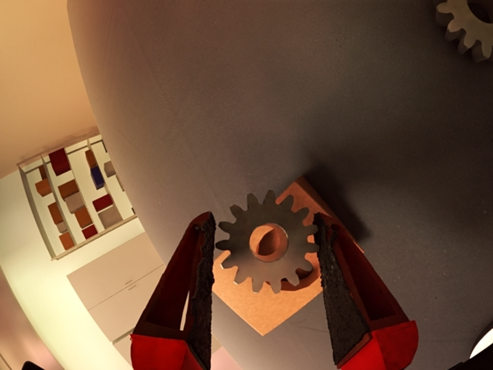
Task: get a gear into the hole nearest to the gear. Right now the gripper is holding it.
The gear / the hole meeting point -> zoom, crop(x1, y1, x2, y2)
crop(130, 100, 370, 340)
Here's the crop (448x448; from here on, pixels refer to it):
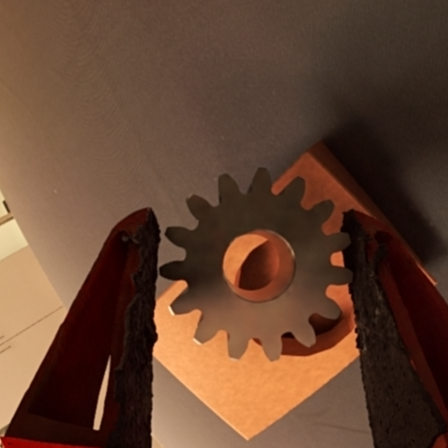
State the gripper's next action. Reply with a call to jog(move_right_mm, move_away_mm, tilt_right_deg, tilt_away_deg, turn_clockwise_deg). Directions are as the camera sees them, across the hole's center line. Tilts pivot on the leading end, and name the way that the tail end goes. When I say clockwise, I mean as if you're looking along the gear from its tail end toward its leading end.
jog(15.7, 14.2, -8, 14, 0)
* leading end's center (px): (251, 262)
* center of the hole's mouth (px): (298, 297)
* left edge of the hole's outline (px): (233, 284)
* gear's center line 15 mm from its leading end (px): (255, 264)
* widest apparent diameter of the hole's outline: 132 px
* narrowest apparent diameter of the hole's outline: 124 px
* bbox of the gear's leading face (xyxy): [173, 184, 327, 338]
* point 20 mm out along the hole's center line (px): (298, 319)
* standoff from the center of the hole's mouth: 21.7 mm
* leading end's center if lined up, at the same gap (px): (298, 321)
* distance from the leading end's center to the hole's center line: 21.2 mm
